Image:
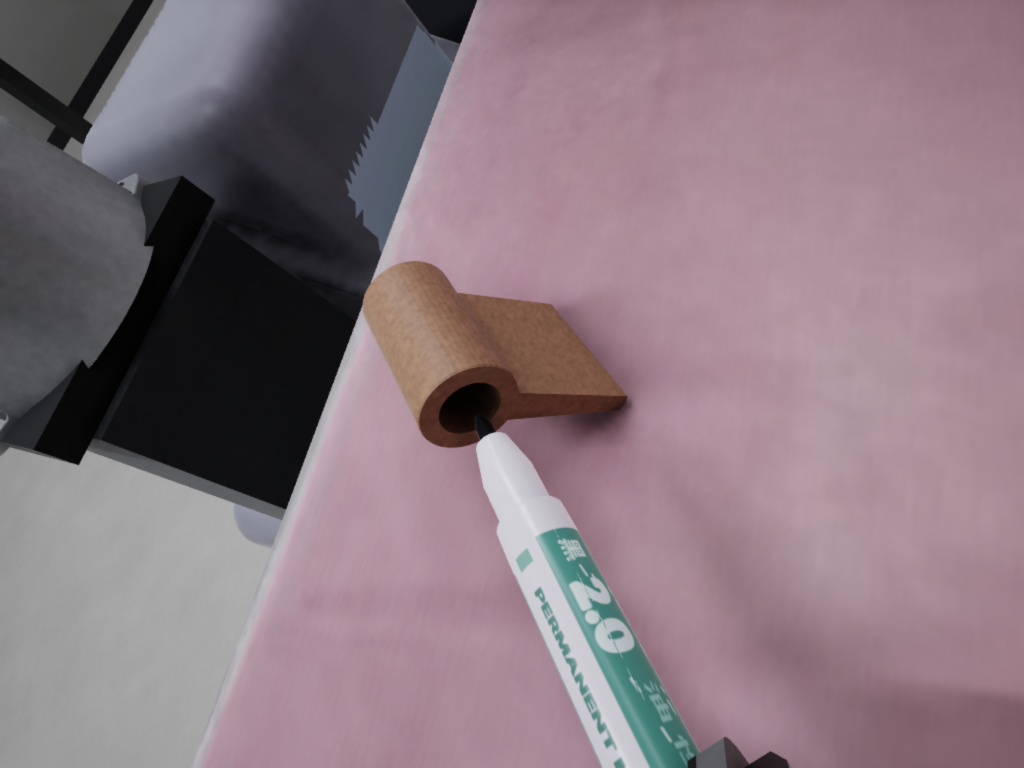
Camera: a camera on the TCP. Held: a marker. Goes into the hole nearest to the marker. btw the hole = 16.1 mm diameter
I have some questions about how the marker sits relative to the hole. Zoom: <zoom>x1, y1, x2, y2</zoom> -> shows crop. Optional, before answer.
<zoom>390, 360, 610, 580</zoom>
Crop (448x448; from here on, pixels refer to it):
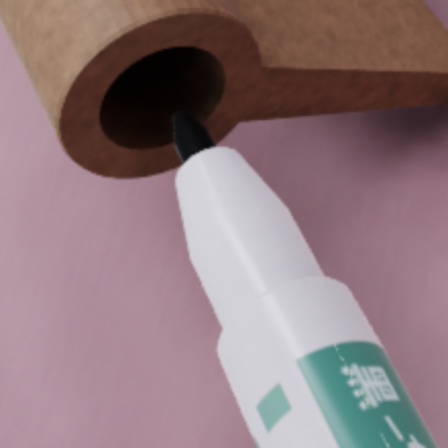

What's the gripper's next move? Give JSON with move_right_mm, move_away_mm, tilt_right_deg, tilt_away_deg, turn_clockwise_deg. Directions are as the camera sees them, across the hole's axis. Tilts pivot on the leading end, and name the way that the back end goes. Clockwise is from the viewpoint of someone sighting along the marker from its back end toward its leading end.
{"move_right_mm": -0.7, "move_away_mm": -1.4, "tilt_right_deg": 3, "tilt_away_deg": -1, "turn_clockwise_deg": 0}

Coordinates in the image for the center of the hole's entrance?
(163, 99)

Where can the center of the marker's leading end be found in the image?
(180, 115)

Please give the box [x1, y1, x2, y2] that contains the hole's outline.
[99, 46, 225, 149]

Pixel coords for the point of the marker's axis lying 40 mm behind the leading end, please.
(320, 394)

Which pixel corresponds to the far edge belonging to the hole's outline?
(185, 136)

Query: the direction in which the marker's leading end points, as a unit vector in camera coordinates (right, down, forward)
[-0.38, -0.67, 0.64]

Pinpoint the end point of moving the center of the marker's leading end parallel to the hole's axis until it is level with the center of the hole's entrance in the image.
(172, 102)

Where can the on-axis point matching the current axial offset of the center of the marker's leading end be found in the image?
(170, 111)
